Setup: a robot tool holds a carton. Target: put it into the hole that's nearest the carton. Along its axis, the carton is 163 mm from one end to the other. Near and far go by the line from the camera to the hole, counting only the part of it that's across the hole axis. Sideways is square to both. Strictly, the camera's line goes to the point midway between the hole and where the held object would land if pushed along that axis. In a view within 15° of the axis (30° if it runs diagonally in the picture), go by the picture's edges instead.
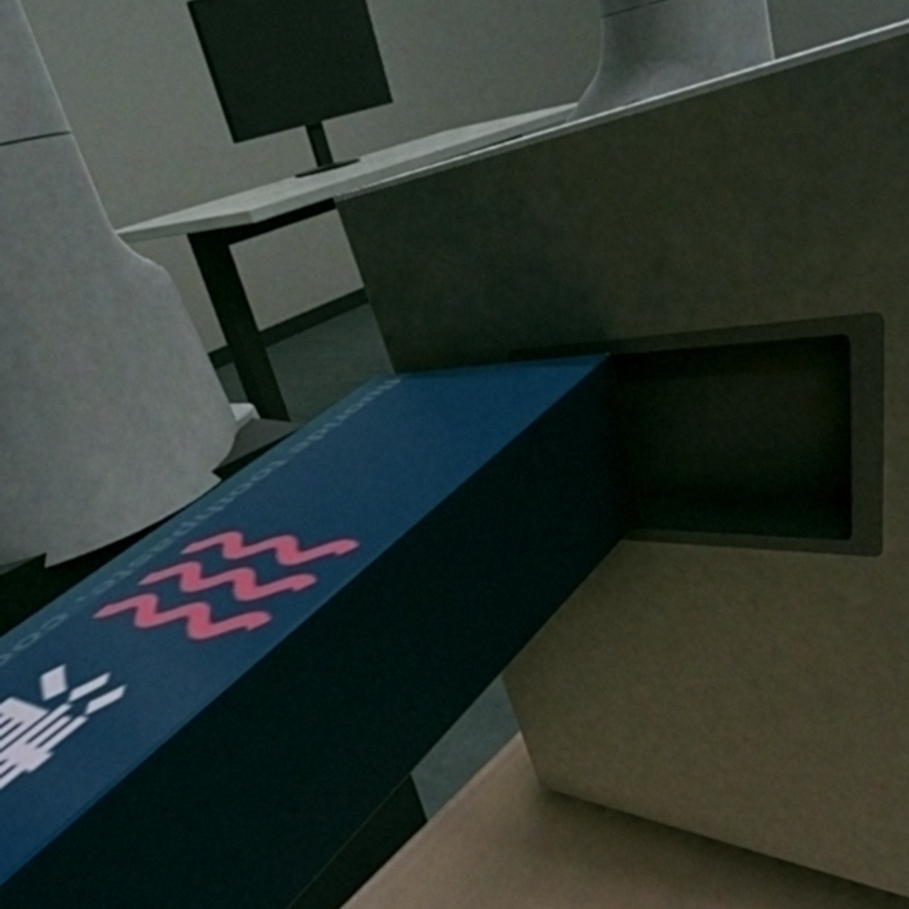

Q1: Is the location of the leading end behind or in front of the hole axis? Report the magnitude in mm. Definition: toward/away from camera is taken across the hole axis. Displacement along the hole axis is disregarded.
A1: Behind, 28 mm
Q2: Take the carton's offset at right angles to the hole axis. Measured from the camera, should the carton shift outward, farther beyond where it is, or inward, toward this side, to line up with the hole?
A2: Inward
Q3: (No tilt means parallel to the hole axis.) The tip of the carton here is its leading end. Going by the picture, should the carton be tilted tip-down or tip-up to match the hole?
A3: tip-down
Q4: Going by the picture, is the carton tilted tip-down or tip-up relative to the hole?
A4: tip-up
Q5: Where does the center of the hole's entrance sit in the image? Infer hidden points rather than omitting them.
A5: (677, 444)
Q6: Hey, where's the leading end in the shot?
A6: (501, 441)
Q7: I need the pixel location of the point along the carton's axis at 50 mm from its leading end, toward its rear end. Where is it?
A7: (279, 620)
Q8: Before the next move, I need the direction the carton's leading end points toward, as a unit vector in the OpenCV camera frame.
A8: [0.58, -0.53, 0.62]
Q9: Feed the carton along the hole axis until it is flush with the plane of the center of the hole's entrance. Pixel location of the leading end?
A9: (514, 433)
